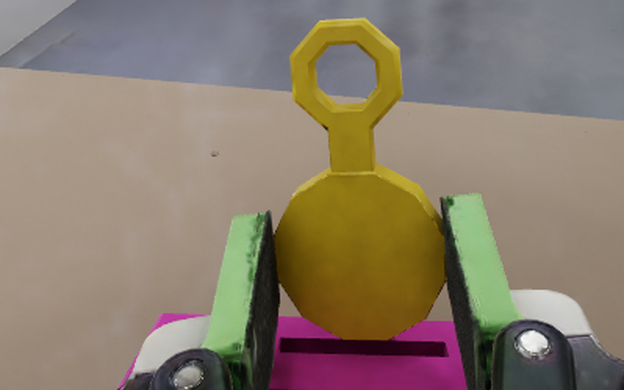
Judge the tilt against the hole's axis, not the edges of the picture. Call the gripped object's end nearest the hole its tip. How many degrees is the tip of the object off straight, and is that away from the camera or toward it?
6°, away from the camera
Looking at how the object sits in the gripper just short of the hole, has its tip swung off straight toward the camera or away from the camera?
Its tip has swung 6° away from the camera.
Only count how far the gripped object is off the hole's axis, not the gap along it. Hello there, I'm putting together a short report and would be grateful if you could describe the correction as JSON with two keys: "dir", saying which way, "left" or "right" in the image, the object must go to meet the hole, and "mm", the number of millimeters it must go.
{"dir": "left", "mm": 0.8}
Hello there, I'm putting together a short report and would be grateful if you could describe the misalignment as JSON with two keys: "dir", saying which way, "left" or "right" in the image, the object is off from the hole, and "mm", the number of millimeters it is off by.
{"dir": "right", "mm": 0.8}
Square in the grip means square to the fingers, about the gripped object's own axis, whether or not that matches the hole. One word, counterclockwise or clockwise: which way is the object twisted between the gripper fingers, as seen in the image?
clockwise
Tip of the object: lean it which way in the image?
Left
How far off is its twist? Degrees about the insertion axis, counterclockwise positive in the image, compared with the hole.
-11
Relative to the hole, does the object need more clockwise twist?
No.
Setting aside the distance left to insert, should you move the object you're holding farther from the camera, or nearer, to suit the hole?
Farther
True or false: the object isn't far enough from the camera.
True
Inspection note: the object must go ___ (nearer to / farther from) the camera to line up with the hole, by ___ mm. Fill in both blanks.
Farther from, 2.2 mm
